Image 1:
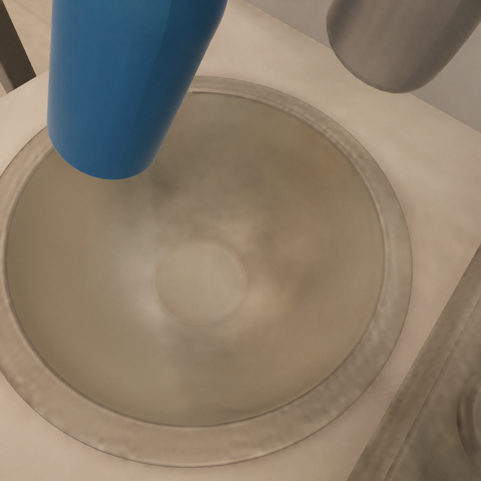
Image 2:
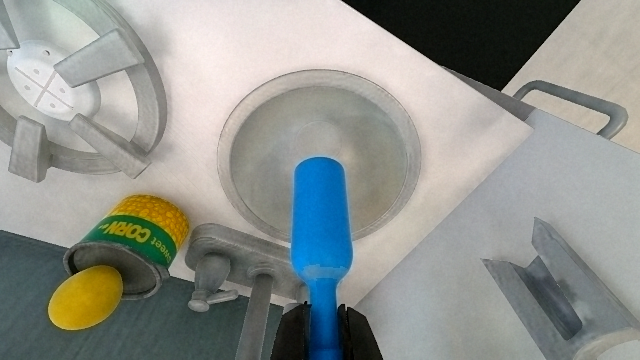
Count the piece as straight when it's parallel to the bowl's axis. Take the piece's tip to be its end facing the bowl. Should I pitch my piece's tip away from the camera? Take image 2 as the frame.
Yes.

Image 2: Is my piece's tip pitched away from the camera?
No.

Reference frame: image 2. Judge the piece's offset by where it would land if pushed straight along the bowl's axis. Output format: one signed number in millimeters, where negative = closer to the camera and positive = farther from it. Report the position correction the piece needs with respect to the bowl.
29.3

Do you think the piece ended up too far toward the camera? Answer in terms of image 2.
Yes

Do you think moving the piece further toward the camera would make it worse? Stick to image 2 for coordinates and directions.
Yes
